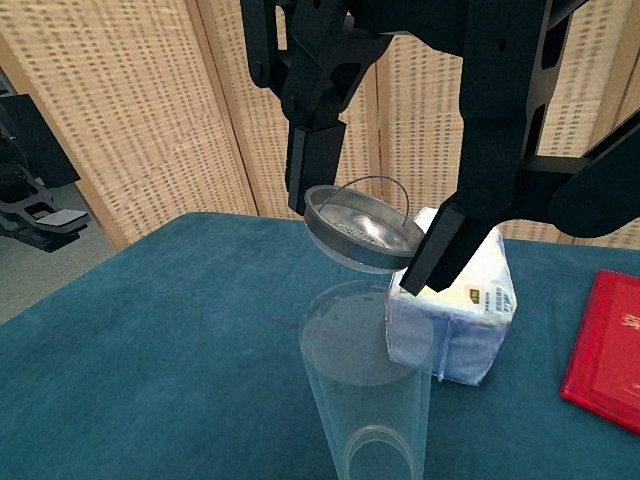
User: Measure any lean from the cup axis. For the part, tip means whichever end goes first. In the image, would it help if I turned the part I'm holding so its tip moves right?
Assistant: Yes
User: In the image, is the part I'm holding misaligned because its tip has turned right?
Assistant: No
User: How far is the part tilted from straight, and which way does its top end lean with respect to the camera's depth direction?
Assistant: 4 degrees, top end away from the camera
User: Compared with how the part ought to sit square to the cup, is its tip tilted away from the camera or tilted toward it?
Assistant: Toward it
